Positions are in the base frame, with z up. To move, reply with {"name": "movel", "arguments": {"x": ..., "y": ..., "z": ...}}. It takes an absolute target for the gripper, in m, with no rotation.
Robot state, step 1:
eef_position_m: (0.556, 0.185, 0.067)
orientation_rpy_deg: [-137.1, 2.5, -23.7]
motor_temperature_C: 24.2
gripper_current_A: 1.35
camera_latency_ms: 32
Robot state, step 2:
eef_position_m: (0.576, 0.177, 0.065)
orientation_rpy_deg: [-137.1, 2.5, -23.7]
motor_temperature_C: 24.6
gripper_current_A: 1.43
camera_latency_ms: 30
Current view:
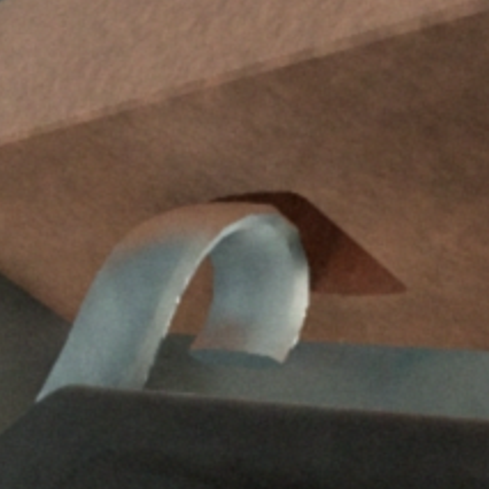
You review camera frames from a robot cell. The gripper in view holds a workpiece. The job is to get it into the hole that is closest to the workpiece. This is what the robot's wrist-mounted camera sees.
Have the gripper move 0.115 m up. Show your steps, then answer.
Now at (0.576, 0.177, 0.065)
Move by (0.000, 0.000, 0.115)
x: 0.576 + 0.000 = 0.576
y: 0.177 + 0.000 = 0.177
z: 0.065 + 0.115 = 0.180
Answer: {"name": "movel", "arguments": {"x": 0.576, "y": 0.177, "z": 0.180}}

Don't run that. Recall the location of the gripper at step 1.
(0.556, 0.185, 0.067)
